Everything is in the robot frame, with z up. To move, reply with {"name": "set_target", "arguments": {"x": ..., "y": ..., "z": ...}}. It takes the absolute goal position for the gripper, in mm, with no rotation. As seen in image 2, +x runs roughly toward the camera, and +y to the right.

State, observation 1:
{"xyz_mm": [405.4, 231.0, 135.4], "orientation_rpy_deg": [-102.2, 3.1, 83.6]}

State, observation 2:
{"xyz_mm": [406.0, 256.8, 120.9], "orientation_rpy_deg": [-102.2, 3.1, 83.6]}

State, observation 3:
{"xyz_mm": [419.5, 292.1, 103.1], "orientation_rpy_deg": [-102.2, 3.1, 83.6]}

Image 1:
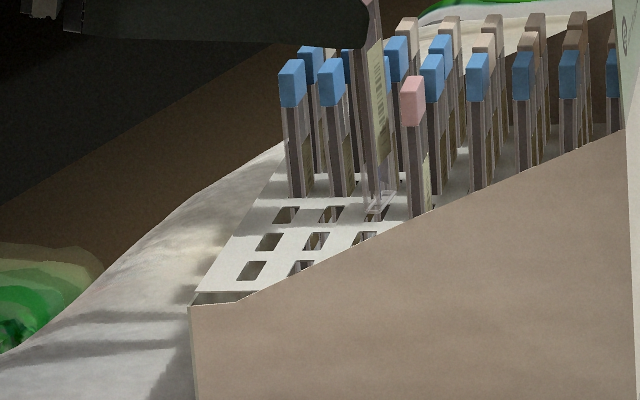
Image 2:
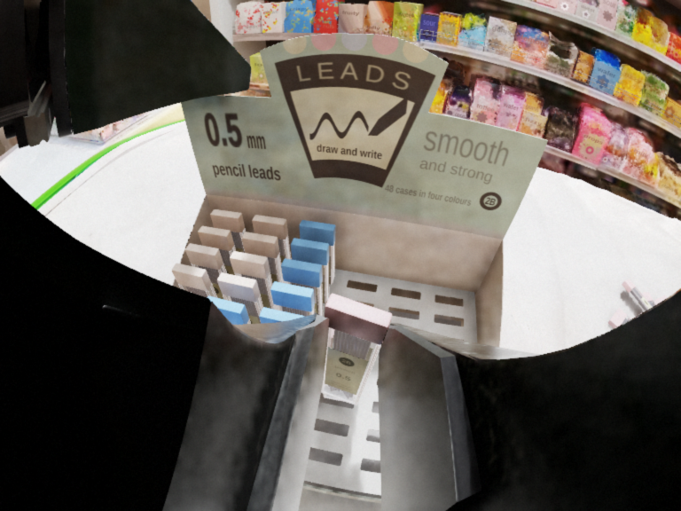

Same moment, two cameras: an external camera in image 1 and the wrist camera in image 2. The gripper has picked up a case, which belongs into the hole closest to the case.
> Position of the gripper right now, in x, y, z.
[419.5, 292.1, 103.1]
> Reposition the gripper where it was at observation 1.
{"name": "set_target", "arguments": {"x": 405.4, "y": 231.0, "z": 135.4}}
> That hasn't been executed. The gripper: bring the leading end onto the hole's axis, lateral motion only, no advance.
{"name": "set_target", "arguments": {"x": 421.0, "y": 290.2, "z": 103.1}}
